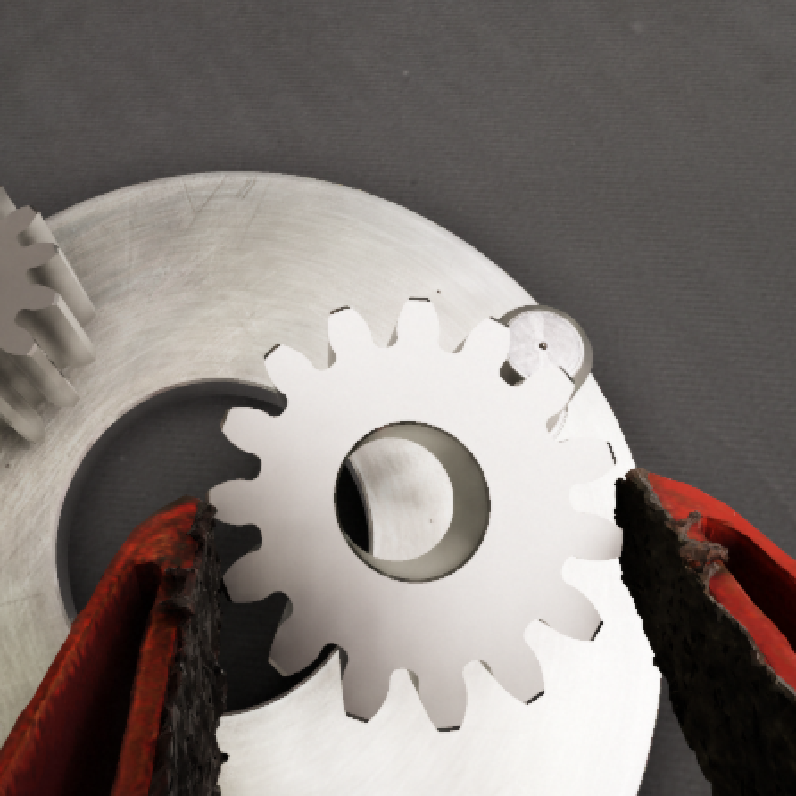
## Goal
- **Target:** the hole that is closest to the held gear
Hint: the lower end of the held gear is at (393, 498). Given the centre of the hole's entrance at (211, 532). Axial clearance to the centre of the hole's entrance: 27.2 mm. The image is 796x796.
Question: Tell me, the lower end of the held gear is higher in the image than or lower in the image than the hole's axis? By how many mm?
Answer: Lower, 0.9 mm
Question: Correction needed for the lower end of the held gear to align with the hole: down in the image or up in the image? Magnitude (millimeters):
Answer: Up, 0.9 mm
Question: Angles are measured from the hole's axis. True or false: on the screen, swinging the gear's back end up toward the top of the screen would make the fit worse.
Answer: False
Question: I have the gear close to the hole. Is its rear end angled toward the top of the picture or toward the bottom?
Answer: Bottom
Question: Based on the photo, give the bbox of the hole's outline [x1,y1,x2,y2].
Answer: [54, 381, 369, 714]
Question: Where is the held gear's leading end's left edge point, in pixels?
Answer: (230, 501)
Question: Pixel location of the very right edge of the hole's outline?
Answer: (371, 529)
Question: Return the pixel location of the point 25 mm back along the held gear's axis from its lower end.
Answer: (411, 500)
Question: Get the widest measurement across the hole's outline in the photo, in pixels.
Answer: 335 px
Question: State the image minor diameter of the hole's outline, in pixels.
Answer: 310 px
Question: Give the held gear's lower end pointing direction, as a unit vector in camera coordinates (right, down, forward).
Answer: [0.08, 0.29, 0.95]
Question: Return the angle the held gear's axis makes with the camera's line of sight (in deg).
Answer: 4.2°
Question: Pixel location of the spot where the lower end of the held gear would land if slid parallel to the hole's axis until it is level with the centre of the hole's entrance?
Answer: (383, 535)
